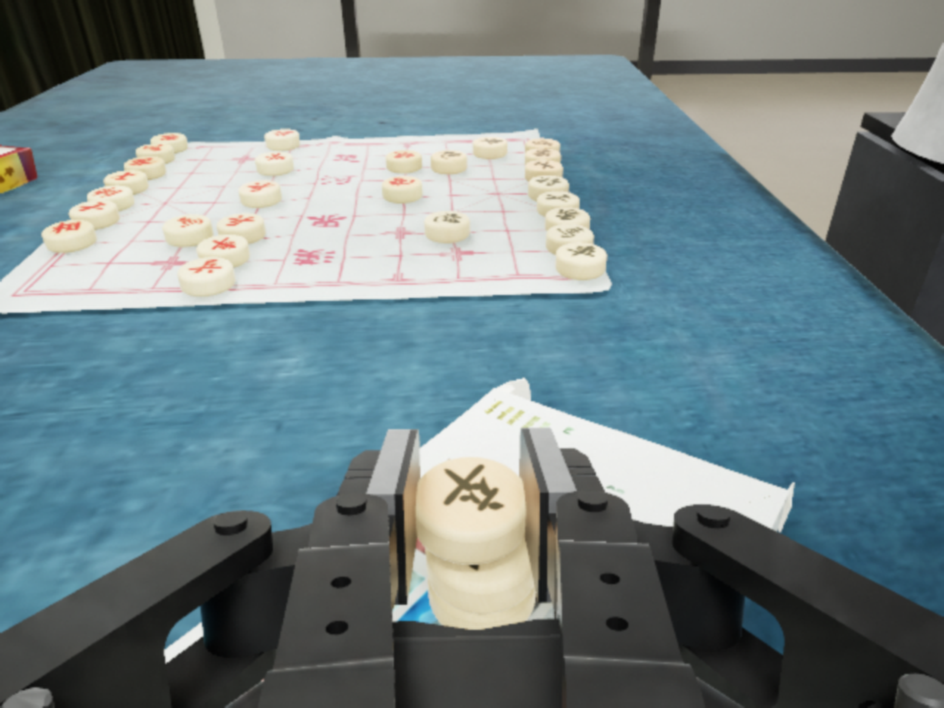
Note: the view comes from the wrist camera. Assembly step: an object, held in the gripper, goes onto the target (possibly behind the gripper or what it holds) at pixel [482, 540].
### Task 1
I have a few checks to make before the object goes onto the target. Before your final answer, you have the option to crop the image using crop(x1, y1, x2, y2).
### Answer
crop(400, 430, 650, 680)
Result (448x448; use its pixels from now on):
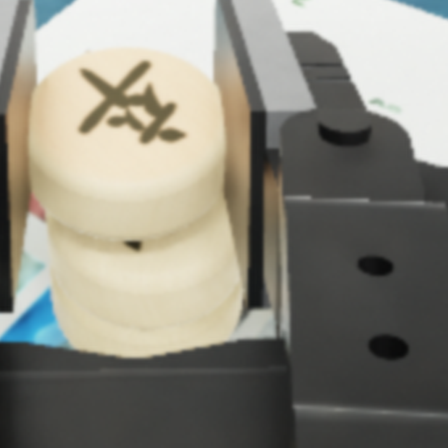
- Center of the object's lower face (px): (126, 167)
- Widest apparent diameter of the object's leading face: 201 px
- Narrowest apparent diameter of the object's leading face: 150 px
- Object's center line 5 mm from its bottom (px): (126, 138)
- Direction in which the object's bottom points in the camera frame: [0.00, 0.85, 0.53]
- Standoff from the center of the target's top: 2.2 mm
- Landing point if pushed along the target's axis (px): (126, 179)
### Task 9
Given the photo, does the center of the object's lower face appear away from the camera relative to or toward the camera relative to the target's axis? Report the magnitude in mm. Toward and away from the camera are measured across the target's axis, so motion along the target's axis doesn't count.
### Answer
Away, 2.9 mm
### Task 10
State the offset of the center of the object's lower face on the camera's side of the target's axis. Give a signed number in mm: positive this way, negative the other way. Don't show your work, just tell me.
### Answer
-2.9
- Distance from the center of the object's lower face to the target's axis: 3.9 mm
